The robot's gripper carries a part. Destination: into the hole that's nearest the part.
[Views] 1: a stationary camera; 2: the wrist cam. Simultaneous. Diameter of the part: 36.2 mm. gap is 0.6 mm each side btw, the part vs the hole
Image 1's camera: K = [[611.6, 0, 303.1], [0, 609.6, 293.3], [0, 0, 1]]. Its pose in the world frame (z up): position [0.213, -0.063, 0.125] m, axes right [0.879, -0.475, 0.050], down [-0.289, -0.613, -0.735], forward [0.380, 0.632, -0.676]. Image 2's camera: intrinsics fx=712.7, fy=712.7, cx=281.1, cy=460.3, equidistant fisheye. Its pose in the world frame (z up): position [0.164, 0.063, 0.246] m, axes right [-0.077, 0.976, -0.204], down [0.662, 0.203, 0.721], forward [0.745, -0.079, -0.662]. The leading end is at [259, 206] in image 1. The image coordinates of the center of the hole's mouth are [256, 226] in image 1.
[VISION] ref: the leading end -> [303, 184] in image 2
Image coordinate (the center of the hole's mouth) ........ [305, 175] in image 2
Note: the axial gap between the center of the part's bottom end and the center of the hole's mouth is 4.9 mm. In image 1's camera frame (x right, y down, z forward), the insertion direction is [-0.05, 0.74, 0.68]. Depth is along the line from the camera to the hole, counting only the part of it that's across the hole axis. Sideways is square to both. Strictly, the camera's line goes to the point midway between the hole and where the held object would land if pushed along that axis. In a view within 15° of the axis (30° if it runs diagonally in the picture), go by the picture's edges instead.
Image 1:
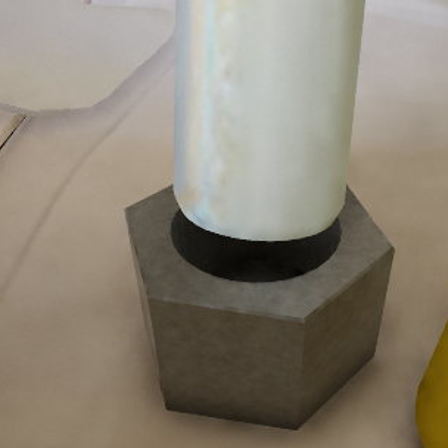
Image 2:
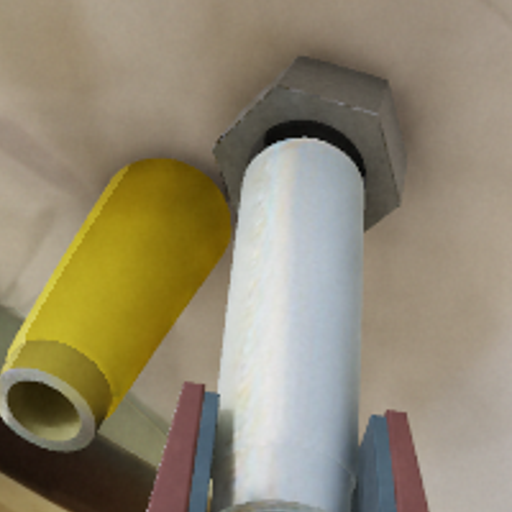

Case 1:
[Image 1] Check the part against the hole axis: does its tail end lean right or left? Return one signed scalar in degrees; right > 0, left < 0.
3

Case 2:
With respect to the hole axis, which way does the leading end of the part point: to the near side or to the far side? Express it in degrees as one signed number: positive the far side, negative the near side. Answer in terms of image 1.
-11
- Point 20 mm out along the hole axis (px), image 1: [256, 145]
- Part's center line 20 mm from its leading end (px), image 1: [264, 114]
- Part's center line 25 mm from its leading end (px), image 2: [300, 233]
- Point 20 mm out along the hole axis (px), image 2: [293, 203]
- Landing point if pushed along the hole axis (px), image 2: [306, 178]
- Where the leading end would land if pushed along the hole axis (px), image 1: [259, 225]
